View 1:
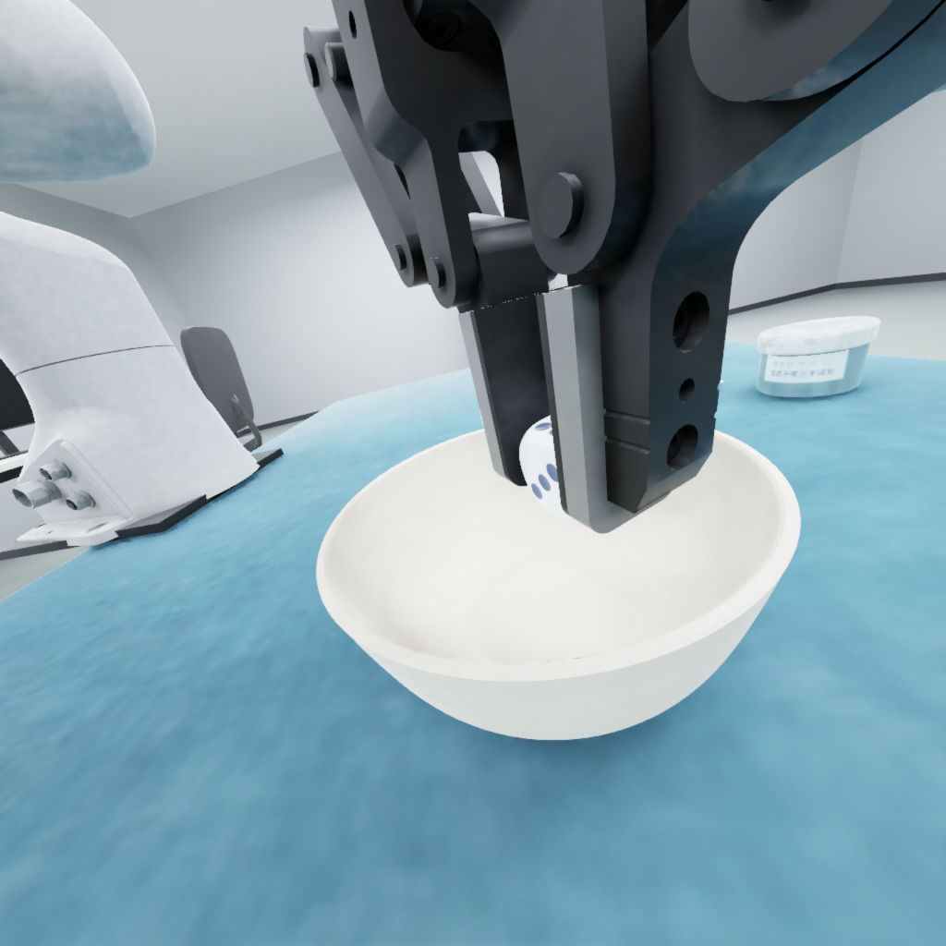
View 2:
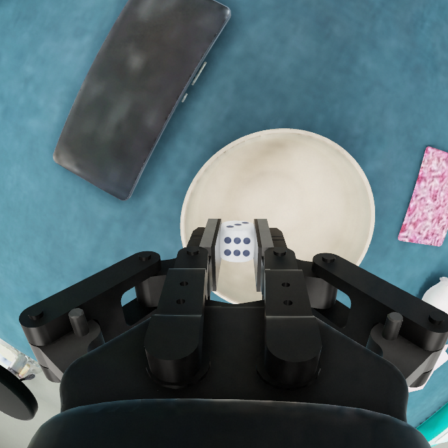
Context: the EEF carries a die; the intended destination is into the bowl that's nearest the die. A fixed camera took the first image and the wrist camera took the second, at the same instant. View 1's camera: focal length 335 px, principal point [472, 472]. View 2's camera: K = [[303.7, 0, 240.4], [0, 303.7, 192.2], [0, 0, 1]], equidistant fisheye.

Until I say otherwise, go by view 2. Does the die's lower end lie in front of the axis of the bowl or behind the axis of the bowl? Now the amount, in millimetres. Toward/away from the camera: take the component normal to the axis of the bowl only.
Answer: in front, 5.9 mm

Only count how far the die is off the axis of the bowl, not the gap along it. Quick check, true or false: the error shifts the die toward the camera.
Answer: True

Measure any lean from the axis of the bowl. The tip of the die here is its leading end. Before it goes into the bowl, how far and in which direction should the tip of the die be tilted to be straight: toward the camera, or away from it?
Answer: 5° toward the camera

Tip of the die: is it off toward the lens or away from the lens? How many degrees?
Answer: Away from the lens, 5°

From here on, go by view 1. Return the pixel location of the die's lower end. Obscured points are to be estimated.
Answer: [585, 498]

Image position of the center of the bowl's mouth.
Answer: [521, 479]

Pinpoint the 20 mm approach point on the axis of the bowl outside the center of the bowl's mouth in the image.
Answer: [507, 413]

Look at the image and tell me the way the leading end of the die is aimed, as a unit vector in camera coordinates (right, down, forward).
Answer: [0.31, 0.84, 0.45]

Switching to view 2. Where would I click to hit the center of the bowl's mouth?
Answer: [282, 231]

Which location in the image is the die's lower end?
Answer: [237, 235]

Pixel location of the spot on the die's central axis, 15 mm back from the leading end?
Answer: [237, 244]

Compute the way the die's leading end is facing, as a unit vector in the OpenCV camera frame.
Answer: [-0.02, -0.19, 0.98]

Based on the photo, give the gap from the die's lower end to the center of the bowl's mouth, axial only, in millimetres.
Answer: 4.0 mm

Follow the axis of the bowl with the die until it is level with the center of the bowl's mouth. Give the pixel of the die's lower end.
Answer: [237, 232]

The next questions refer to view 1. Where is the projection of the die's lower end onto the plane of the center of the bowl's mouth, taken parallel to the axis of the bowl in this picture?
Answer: [586, 513]
